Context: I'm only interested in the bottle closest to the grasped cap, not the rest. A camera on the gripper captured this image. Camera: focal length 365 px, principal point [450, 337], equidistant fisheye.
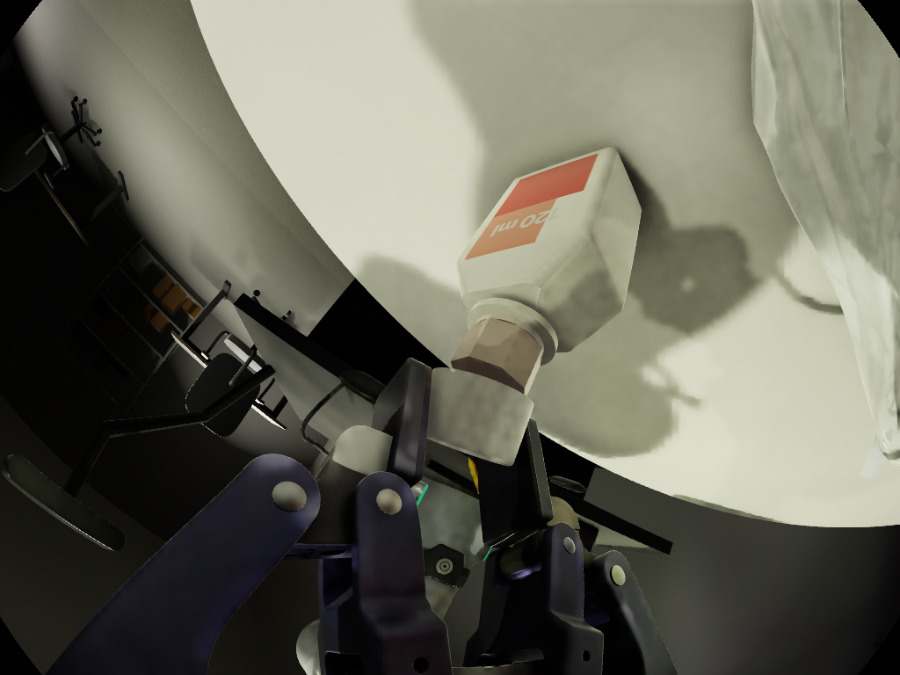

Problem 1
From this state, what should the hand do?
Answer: Swing the grasped cap's rear end 7° left and 12° to the near side, pivoting on its leading end. Move the grasped cap 2.8 mm to the far side. Then slide it straight on.
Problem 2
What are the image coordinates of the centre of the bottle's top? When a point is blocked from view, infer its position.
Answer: [487, 382]
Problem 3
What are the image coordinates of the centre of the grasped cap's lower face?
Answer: [482, 389]
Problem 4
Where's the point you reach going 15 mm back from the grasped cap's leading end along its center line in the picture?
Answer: [464, 439]
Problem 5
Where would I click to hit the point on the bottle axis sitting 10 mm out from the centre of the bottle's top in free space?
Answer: [472, 411]
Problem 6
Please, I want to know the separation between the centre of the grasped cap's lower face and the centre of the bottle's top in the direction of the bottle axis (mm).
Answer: 3.9 mm
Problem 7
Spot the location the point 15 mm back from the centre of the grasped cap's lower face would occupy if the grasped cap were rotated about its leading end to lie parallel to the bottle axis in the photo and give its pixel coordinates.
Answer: [458, 435]
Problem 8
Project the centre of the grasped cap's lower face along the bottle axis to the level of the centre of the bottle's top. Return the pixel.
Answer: [488, 378]
